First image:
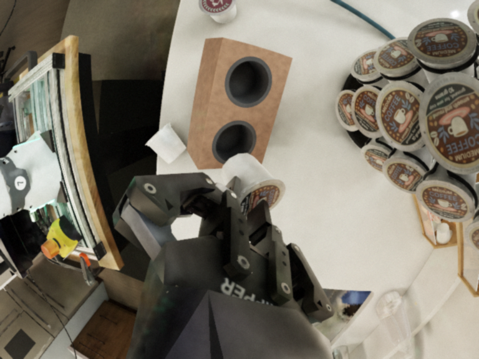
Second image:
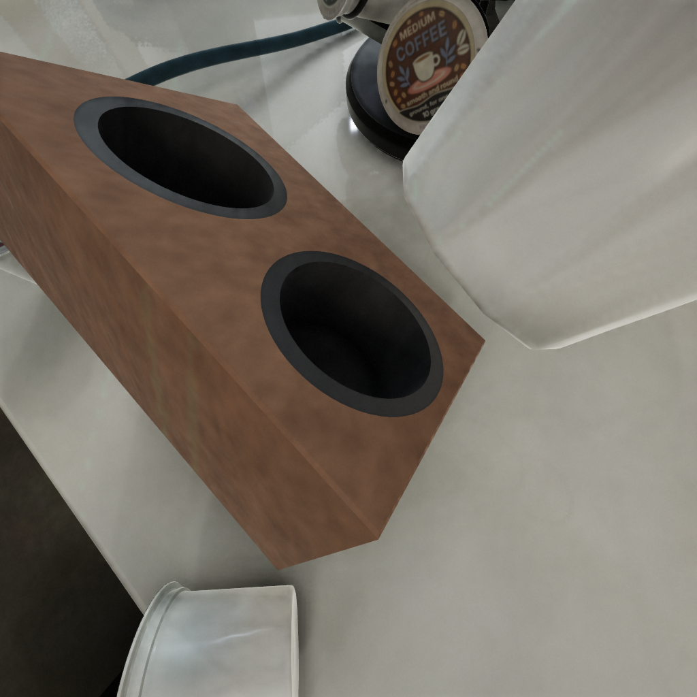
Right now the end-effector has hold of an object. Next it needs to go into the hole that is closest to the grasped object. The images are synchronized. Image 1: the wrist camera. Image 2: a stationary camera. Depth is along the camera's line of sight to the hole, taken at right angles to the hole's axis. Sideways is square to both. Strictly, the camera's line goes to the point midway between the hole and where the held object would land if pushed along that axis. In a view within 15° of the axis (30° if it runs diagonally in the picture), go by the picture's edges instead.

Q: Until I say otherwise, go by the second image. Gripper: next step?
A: Swing the object's tail end 9 degrees left, pivoting on its leading end. Shift the object 8.8 mm left and 12.3 mm farther from the camera. Then push it straight in.
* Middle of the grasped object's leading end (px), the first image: (238, 167)
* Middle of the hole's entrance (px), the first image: (235, 143)
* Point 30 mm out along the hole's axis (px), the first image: (248, 156)
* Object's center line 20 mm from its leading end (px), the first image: (247, 181)
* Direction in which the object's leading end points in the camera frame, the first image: [-0.42, -0.66, 0.62]
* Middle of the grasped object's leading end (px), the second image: (481, 252)
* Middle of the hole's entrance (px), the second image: (362, 321)
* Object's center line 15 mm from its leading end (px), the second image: (582, 175)
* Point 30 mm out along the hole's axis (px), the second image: (437, 228)
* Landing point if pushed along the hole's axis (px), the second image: (368, 368)
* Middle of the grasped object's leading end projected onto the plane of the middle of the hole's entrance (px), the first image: (224, 151)
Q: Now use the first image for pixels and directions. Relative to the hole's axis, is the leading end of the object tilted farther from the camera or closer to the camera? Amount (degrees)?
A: 6 degrees closer
